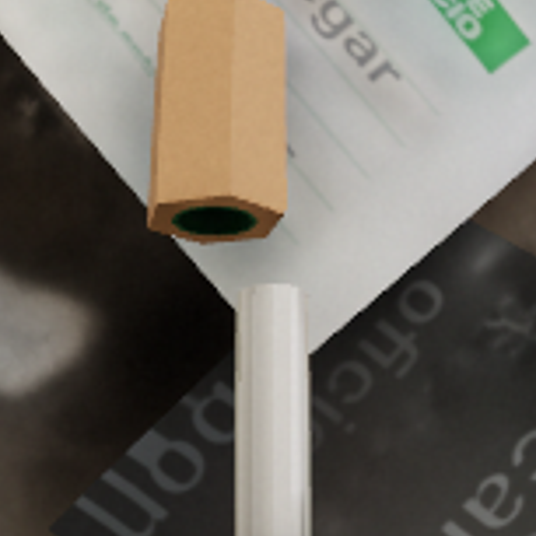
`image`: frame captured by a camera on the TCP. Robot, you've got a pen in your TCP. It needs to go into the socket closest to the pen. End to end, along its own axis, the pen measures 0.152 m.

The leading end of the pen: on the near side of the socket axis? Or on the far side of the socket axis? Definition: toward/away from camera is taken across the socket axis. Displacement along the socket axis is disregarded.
Near side
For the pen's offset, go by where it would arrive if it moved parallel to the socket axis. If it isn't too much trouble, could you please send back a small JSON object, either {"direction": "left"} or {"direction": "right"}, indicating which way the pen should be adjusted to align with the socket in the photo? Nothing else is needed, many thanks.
{"direction": "left"}
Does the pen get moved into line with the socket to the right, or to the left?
left
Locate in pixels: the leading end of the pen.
[272, 294]
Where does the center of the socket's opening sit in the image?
[214, 221]
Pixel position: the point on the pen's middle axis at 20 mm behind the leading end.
[272, 435]
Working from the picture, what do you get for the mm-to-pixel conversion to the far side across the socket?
2.4
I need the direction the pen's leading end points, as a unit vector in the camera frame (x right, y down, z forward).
[-0.01, -0.97, 0.24]
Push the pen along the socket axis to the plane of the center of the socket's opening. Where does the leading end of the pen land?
[272, 216]
